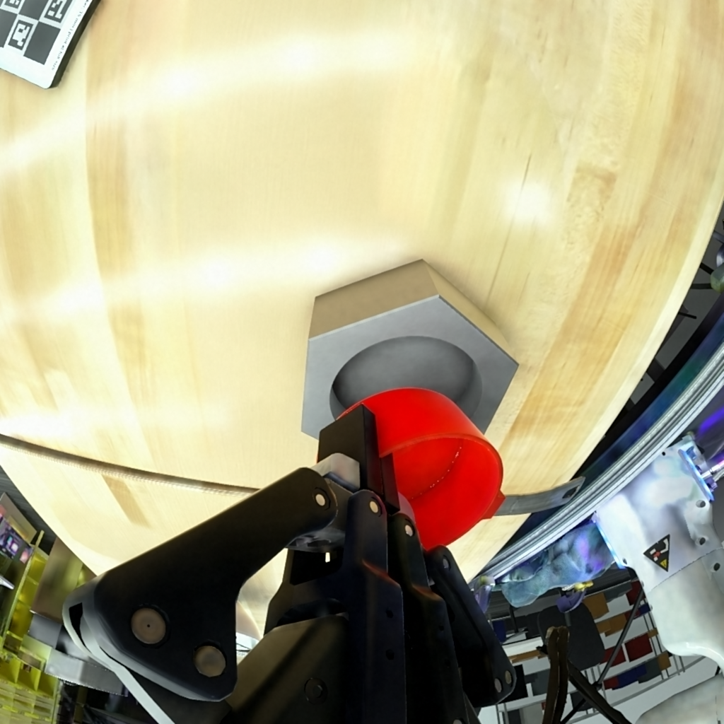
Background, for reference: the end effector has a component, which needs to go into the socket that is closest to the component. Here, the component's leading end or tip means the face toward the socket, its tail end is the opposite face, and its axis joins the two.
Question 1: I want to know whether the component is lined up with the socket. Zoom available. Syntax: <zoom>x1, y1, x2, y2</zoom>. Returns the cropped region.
<zoom>200, 250, 520, 570</zoom>
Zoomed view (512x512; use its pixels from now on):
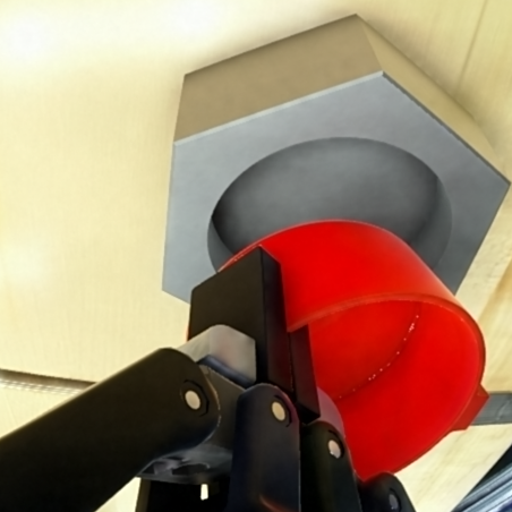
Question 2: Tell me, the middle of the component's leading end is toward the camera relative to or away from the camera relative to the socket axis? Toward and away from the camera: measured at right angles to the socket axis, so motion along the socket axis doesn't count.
away
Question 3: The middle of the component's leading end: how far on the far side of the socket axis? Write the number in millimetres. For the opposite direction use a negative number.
11
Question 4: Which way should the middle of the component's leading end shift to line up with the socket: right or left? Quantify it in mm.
right, 10 mm
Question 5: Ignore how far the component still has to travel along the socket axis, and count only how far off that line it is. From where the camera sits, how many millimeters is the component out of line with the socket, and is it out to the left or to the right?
10 mm, to the left
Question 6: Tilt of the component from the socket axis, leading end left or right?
left
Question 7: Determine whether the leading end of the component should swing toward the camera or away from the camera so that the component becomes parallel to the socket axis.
toward
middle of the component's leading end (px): (309,324)
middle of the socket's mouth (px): (331,241)
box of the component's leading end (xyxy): [186, 218, 420, 408]
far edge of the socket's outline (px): (340,319)
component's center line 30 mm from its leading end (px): (345,400)
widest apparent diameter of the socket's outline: 247 px
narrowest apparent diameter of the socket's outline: 181 px
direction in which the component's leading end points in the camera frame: [-0.24, -0.44, 0.86]
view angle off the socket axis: 44°
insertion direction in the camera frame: [-0.03, -0.60, 0.80]
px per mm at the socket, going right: 3.4
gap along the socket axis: 21 mm
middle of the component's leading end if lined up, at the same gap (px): (340,293)
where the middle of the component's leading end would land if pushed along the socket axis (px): (303,272)
